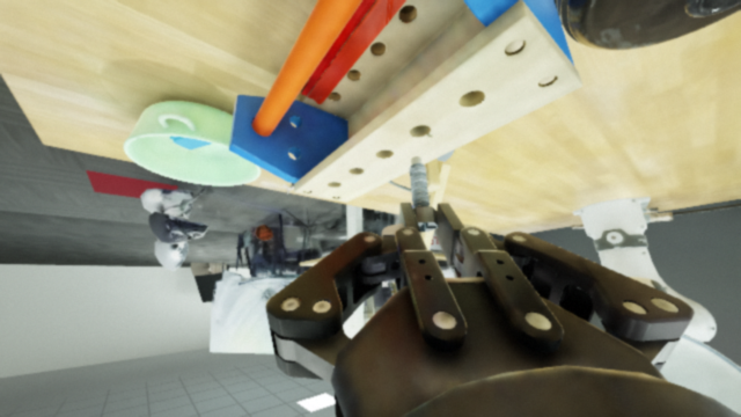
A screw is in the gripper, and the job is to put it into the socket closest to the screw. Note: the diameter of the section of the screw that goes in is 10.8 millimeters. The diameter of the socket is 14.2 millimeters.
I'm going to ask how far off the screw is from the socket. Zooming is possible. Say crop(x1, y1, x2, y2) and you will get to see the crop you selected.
crop(340, 110, 480, 250)
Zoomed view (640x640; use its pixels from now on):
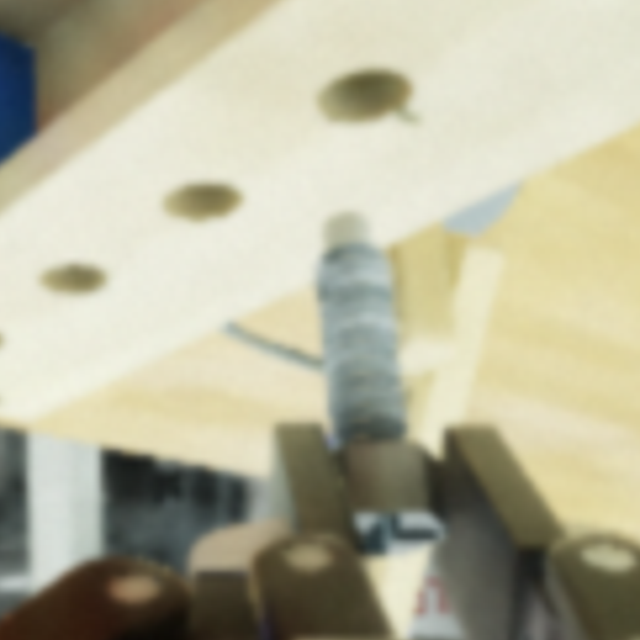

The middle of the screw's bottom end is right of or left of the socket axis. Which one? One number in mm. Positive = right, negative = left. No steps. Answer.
-5

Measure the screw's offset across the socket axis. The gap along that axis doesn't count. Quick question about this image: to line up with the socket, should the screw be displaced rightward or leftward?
It should be displaced rightward.

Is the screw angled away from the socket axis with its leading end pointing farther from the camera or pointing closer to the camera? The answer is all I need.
Farther

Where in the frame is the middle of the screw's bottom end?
(345, 224)

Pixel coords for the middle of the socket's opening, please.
(364, 98)

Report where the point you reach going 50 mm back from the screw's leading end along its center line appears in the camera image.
(380, 527)

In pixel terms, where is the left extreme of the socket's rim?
(317, 105)

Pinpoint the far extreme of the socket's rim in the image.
(366, 122)

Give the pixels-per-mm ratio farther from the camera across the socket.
3.5

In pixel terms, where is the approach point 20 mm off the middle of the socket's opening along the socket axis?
(376, 215)

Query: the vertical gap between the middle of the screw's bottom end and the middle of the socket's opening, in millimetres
19 mm

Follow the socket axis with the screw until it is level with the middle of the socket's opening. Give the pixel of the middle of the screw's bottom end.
(336, 117)

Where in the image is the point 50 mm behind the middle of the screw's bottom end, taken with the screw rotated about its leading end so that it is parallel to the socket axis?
(375, 543)
